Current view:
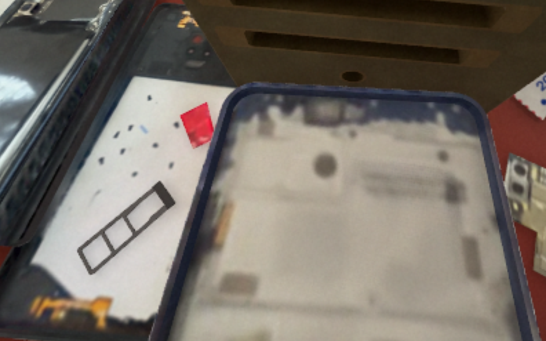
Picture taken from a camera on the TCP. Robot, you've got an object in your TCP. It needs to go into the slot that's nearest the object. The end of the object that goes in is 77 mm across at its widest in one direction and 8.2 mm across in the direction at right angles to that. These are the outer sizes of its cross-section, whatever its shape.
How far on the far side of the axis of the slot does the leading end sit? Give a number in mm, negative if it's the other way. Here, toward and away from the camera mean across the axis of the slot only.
-2.3

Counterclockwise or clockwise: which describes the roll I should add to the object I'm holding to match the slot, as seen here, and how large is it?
Clockwise, 3°.

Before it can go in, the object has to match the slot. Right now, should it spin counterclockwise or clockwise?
clockwise

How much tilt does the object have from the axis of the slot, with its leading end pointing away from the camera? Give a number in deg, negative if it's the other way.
1

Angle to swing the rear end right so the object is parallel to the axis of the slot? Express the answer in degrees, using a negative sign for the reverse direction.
-1

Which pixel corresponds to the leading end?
(355, 91)

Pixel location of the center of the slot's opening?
(357, 48)

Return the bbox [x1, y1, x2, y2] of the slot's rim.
[242, 30, 473, 64]

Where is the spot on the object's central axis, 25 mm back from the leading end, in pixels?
(352, 175)

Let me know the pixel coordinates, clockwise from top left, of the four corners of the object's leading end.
(241, 78), (471, 90), (461, 102), (249, 91)

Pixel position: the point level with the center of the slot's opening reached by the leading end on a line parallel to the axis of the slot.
(357, 44)

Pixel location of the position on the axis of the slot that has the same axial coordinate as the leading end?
(354, 94)

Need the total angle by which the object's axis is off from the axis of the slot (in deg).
2
